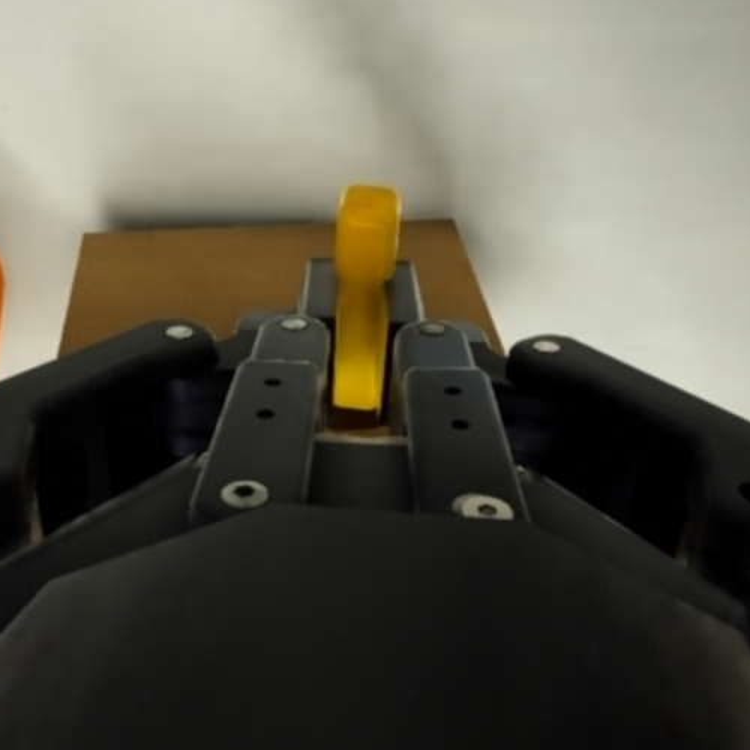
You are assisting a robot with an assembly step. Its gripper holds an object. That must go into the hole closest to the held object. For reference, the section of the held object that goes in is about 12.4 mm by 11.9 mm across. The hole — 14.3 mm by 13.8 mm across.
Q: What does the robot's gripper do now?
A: Twist the object 13 deg anticlockwise, as seen from its back end. Move the object 2.9 mm nearer to the camera. Then slide it straight in.
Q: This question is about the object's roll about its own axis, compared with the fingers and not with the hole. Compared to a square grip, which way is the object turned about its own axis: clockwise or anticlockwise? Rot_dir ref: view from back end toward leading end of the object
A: Clockwise
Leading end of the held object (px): x=355, y=395
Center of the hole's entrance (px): x=353, y=409
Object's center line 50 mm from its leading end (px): x=368, y=211
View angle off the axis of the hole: 46 deg
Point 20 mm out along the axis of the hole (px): x=356, y=342
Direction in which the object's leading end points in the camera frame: [-0.02, 0.73, 0.68]
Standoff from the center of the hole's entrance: 1.5 mm
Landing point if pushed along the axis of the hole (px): x=355, y=400
